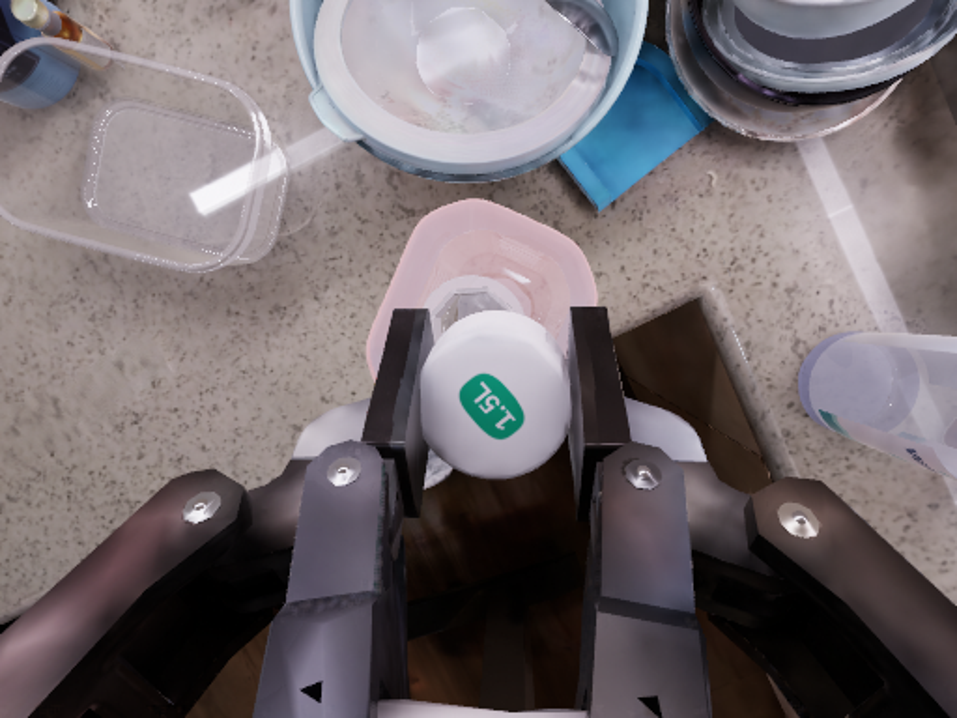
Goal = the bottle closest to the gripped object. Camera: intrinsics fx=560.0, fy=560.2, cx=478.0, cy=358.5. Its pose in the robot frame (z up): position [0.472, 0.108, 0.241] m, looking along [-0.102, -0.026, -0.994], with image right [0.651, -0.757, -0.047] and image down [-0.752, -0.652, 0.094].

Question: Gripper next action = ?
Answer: Tilt the gripped object's rear end 7 deg up in the image, pivoting on its leading end. Shift the gripped object 7.2 mm left and 9.4 mm up in the image. Then slide it straight on.

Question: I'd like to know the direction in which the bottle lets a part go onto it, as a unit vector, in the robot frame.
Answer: [0.00, 0.00, -1.00]

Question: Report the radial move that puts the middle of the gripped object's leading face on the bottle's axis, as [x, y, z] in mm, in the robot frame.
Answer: [2.4, 11.5, 0.0]

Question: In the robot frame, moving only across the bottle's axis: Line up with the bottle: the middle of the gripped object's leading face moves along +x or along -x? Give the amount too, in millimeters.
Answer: +x, 2.4 mm

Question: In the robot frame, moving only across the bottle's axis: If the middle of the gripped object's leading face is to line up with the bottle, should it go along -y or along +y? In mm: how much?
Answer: +y, 11.5 mm

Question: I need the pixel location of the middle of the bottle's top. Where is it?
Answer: [472, 331]

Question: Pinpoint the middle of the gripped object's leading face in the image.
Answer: [497, 379]

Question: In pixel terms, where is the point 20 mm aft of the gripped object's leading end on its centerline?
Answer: [493, 406]

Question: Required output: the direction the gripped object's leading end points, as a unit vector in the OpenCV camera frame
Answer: [0.07, -0.21, 0.97]

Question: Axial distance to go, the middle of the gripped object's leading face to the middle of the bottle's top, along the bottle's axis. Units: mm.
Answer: Hard to tell from nearly end-on: probably 18 to 35 mm. A side view would help.

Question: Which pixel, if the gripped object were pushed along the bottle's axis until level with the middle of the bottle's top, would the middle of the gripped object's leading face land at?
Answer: [498, 366]

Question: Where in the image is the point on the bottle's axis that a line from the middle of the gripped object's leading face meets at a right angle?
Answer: [465, 337]
